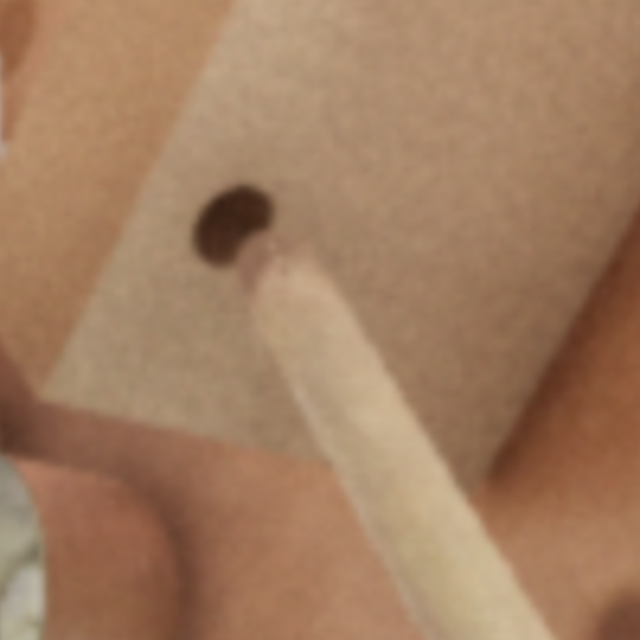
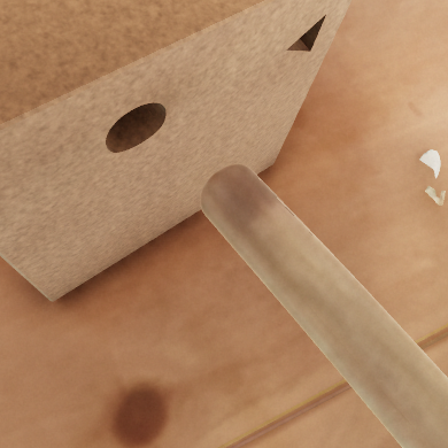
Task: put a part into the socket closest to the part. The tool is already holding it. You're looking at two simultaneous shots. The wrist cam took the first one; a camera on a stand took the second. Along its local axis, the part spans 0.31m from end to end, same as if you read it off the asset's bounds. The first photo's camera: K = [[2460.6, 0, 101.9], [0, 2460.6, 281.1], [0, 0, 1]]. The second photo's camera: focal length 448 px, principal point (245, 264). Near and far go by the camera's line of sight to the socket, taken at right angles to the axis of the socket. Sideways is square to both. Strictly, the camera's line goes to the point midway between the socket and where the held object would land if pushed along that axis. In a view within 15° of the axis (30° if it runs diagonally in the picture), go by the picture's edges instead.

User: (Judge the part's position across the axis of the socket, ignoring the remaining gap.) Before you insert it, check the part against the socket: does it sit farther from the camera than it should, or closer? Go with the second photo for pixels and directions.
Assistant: Closer
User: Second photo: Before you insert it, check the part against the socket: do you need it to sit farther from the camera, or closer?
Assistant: Farther
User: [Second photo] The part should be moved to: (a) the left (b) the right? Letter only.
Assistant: a
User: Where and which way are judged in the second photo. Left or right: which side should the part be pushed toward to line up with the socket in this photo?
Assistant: left
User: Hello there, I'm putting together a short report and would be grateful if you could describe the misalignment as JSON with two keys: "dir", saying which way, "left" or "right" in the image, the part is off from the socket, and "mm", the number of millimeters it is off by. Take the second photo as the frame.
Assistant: {"dir": "right", "mm": 6}
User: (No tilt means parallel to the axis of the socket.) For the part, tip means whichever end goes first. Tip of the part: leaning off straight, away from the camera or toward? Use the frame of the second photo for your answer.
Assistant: Away
